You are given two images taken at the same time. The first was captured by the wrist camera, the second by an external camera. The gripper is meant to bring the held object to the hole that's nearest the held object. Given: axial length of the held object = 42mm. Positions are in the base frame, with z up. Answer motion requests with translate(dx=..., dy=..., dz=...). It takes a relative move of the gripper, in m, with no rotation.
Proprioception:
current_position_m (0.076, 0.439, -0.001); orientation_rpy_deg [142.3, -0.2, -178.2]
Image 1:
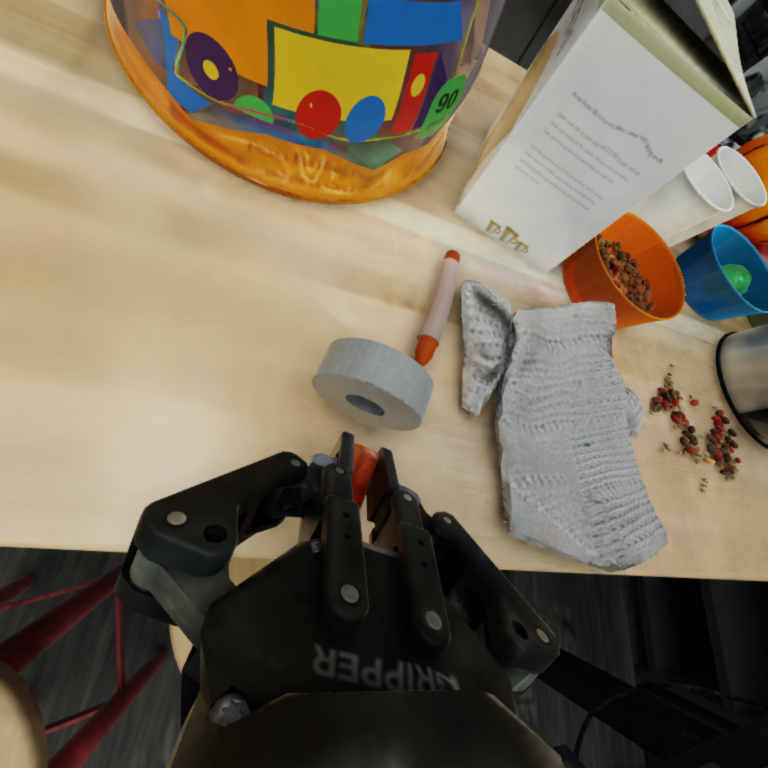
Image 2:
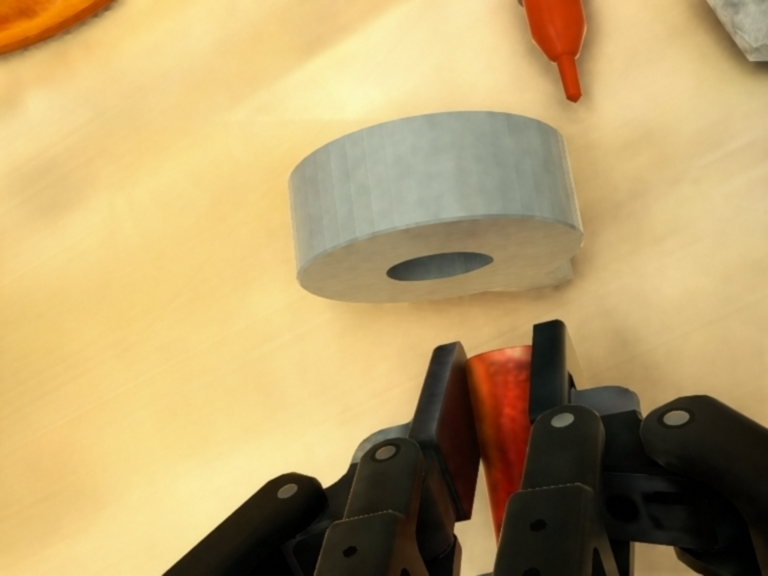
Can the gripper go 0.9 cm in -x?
translate(dx=-0.009, dy=0.000, dz=0.000)
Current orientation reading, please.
[142.3, -0.2, -178.2]
